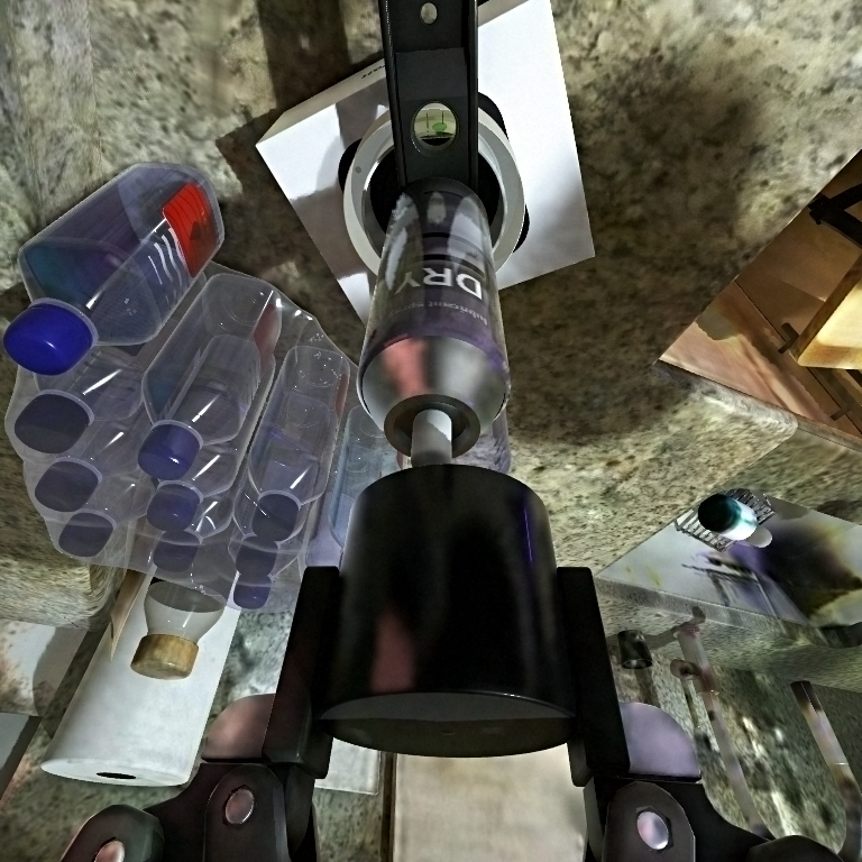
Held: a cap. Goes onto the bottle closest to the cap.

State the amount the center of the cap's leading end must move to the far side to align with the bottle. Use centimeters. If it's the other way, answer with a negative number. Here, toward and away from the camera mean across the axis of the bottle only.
-0.1
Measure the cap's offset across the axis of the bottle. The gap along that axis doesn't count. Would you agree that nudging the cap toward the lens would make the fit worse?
No
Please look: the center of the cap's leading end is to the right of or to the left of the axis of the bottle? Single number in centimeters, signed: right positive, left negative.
0.5
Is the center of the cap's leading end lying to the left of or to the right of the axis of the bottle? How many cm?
0.5 cm right
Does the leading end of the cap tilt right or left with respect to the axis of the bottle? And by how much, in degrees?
0°
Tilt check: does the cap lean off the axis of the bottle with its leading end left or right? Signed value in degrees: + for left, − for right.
0
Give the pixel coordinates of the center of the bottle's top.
x=431, y=465
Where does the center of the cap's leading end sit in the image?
x=448, y=526
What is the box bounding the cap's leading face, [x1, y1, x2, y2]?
[349, 463, 548, 574]
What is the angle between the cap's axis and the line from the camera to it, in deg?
57
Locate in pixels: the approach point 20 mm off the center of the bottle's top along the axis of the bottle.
x=429, y=524
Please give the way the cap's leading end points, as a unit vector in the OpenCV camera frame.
[0.03, -0.72, 0.70]
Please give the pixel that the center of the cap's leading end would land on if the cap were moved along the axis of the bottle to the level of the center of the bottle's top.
x=448, y=468
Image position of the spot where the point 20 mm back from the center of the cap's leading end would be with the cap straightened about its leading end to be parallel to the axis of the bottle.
x=448, y=601
